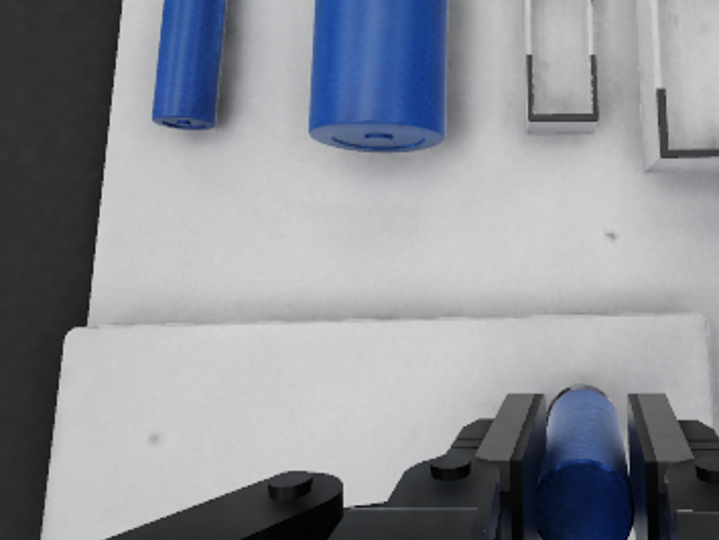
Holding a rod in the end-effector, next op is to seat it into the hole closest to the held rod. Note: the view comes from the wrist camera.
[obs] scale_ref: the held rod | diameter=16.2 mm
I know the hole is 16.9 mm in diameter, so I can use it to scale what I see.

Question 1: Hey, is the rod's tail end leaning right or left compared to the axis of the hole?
left

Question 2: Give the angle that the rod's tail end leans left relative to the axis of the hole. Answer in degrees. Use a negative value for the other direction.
8

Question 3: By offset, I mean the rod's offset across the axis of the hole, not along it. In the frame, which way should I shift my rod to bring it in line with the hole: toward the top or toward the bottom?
bottom

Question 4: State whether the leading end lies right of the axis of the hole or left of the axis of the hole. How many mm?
0 mm

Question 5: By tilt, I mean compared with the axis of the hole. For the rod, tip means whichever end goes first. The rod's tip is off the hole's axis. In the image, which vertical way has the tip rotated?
Up

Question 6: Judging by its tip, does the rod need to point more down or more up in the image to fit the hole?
down
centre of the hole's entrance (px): x=581, y=423
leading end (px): x=584, y=422
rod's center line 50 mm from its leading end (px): x=582, y=509
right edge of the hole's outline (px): x=618, y=422
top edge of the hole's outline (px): x=581, y=384

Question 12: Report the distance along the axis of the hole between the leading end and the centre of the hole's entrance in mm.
Unclear from nearly end-on: roughly 0 to 17 mm. A side view would help.
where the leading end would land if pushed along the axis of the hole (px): x=582, y=420
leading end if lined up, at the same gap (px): x=583, y=426
